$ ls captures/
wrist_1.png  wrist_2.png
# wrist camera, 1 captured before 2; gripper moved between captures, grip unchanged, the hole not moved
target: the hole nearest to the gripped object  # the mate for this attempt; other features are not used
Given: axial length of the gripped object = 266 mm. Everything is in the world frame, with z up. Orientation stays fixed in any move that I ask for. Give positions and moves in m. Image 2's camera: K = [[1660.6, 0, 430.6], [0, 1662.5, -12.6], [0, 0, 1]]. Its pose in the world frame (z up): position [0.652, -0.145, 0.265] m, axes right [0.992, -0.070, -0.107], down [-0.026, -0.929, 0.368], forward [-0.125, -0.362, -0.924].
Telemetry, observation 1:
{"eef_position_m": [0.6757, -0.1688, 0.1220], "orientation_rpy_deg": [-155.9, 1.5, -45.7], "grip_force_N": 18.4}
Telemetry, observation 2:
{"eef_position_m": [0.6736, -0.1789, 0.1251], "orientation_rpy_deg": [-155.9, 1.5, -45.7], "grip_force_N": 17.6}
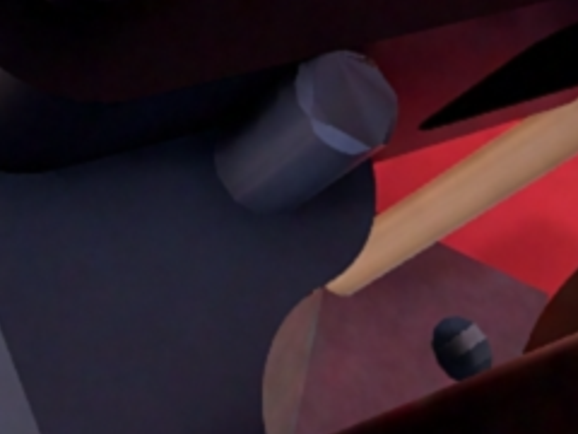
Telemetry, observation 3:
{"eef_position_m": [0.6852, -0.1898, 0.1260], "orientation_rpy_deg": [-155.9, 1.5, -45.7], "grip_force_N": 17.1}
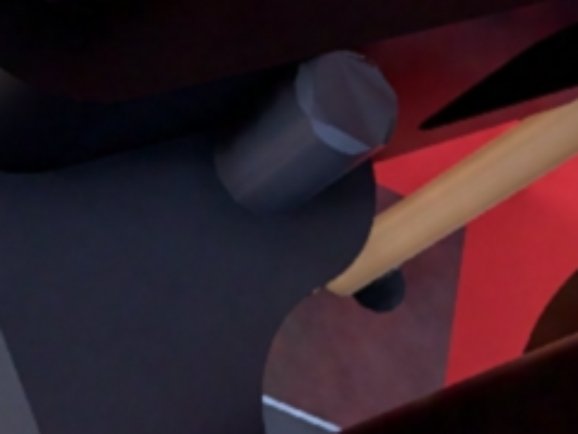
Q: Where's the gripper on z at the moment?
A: 0.1260 m
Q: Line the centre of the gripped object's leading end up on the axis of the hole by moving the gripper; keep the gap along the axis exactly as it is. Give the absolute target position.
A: [0.6907, -0.1924, 0.1214]
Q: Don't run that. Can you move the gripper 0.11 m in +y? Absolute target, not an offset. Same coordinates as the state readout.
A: [0.6852, -0.0798, 0.1260]
